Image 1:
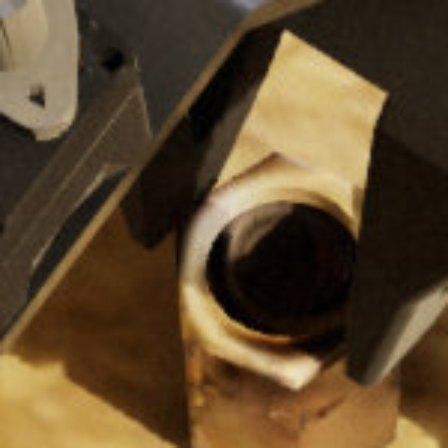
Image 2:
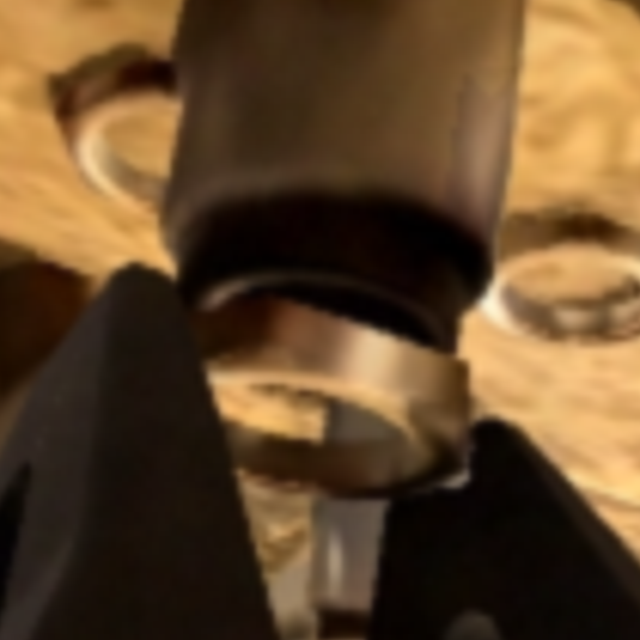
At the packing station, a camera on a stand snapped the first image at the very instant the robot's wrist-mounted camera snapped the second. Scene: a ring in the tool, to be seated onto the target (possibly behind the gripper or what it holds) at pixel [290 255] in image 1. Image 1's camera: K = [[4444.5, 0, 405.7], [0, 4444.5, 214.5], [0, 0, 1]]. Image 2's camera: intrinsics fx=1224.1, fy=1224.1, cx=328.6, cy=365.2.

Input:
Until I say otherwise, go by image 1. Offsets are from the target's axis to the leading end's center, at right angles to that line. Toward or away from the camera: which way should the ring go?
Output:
Away from the camera

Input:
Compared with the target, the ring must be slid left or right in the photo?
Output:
Right
